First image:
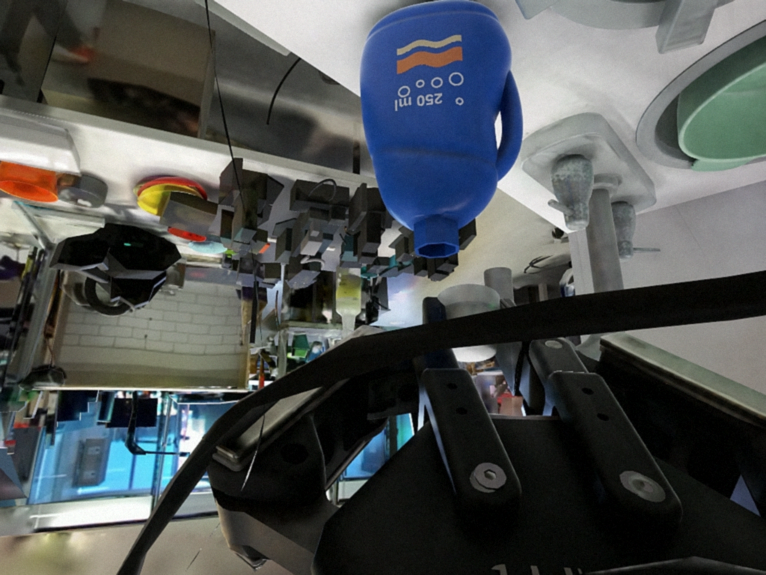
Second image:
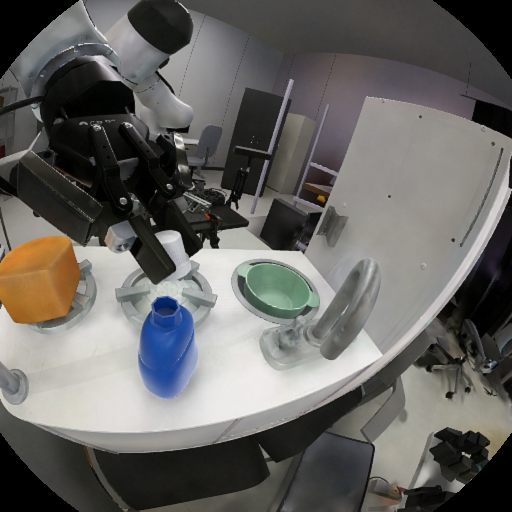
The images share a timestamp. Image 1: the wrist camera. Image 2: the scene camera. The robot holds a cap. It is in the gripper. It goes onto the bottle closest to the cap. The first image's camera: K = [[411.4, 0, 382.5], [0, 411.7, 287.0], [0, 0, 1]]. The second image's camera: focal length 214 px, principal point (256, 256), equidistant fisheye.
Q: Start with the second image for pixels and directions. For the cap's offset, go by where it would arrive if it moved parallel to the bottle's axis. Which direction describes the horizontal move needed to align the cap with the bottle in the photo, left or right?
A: Left
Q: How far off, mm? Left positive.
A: -4 mm
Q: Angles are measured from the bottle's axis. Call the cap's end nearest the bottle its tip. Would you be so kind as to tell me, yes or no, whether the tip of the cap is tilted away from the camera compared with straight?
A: No
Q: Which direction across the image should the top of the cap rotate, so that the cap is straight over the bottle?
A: Right
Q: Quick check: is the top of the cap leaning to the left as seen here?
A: Yes.
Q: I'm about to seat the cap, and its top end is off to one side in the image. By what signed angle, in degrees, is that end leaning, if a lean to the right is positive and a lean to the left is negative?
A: -13°
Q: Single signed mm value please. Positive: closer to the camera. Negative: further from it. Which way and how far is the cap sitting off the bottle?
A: -11
